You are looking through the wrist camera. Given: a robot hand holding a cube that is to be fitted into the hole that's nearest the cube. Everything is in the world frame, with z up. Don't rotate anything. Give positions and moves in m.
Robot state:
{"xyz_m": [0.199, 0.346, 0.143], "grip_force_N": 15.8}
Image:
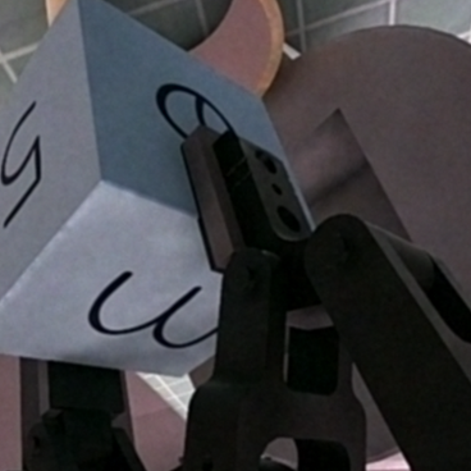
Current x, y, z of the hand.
[0.199, 0.346, 0.143]
